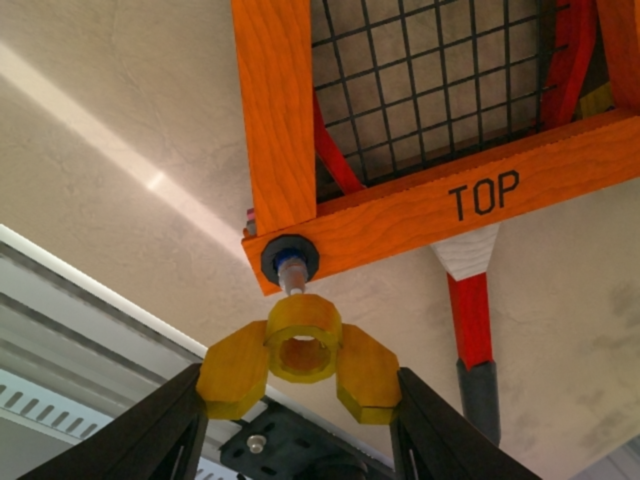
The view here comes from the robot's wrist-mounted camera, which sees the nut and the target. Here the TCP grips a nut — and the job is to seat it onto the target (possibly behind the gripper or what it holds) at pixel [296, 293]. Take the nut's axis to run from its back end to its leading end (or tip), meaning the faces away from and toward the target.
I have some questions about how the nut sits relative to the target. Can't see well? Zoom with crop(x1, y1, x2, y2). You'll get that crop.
crop(220, 200, 440, 420)
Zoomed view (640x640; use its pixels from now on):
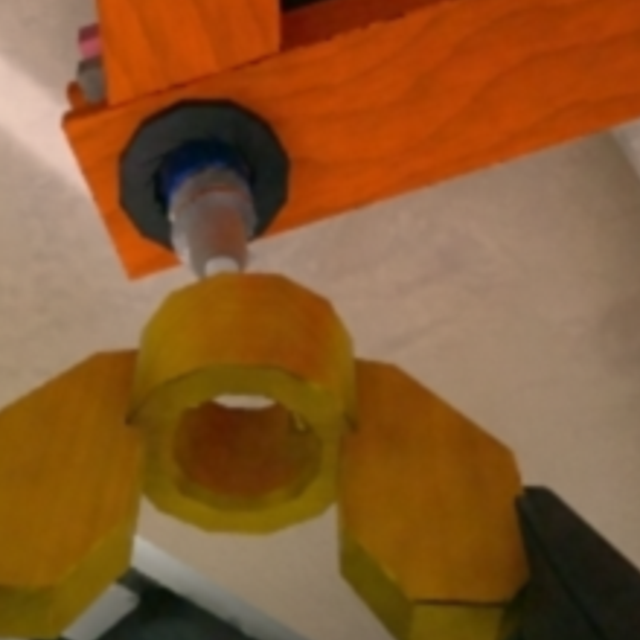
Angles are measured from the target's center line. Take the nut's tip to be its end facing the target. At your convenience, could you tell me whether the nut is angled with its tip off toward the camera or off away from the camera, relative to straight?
Toward
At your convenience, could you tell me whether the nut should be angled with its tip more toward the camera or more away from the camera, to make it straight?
Away
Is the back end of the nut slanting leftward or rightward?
It slants leftward.
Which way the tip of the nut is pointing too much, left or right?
It points too much to the right.
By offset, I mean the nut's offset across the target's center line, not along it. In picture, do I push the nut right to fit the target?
No
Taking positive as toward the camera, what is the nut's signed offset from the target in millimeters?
+6.2 mm
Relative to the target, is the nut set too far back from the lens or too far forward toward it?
Too far forward toward the lens, 6.2 mm.
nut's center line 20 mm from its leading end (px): (238, 508)
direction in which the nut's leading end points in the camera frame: [0.00, -0.48, 0.88]
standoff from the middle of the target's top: 24.9 mm
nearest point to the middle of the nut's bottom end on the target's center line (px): (244, 400)
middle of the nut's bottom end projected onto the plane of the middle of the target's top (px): (223, 230)
